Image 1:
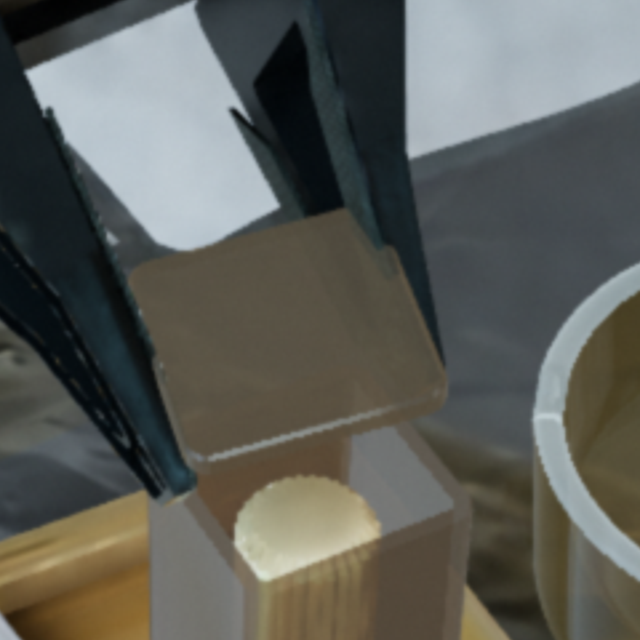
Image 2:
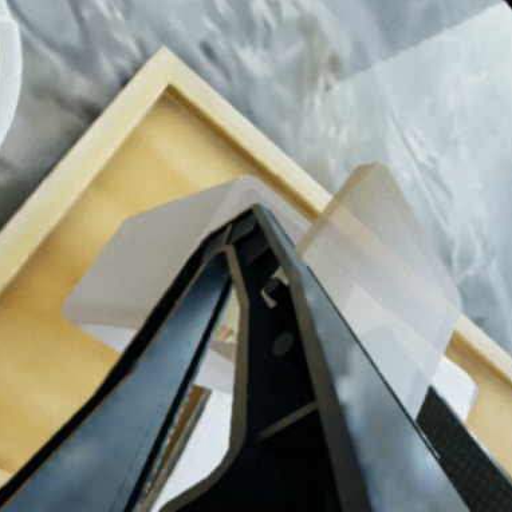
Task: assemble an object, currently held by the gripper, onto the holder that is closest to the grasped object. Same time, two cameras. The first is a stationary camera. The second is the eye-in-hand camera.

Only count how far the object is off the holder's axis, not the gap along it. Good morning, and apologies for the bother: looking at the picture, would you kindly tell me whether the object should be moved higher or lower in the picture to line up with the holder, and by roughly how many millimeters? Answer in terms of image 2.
Higher, by 3 mm

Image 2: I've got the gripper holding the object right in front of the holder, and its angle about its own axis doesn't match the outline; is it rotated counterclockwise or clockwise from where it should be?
It's rotated 12° clockwise from where it should be.

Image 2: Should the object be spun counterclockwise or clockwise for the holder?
Counterclockwise

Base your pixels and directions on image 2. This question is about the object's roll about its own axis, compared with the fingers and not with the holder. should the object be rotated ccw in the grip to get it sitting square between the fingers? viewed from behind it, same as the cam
yes

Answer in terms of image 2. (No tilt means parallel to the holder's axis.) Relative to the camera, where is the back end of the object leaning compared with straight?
Away from the camera

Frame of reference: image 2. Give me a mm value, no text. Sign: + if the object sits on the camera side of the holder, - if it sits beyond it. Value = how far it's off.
-4

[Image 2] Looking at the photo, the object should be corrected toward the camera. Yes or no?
Yes
